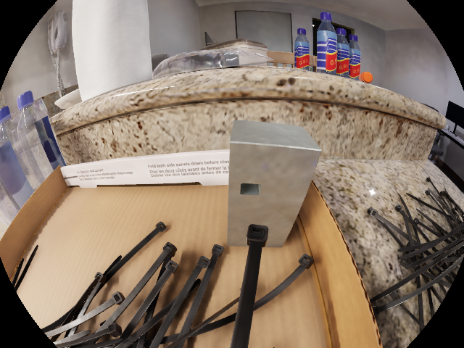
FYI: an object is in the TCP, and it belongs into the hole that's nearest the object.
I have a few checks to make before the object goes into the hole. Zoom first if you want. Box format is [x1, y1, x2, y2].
[170, 120, 330, 280]
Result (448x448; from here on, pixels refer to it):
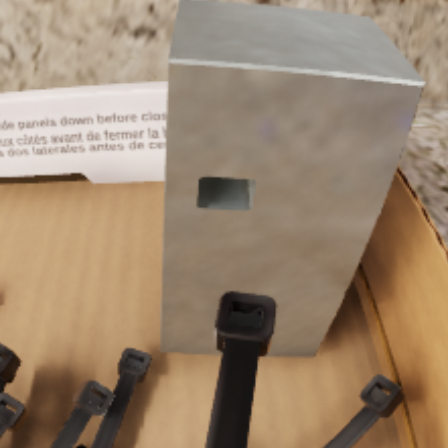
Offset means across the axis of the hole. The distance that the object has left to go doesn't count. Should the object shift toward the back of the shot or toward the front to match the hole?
Toward the back
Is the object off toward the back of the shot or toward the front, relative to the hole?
Toward the front
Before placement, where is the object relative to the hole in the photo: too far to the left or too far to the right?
It's too far to the right.
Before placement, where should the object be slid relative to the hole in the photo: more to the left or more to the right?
It should be slid more to the left.
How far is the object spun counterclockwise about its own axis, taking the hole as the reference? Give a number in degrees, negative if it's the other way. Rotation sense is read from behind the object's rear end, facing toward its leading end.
+4
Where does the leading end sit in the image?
[245, 299]
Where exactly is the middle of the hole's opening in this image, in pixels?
[226, 194]
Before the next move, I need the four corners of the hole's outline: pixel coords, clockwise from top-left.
[199, 176], [257, 179], [251, 211], [196, 207]
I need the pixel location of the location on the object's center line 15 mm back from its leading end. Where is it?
[249, 400]
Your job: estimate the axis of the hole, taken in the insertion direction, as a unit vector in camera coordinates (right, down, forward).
[0.06, -0.57, 0.82]
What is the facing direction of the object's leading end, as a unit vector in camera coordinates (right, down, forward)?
[0.06, -0.57, 0.82]
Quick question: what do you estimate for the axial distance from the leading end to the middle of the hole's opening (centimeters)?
2.5 cm
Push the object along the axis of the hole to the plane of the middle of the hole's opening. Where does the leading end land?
[239, 184]
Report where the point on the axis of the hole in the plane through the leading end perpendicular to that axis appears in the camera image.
[228, 309]
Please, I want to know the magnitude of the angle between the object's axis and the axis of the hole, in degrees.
0°
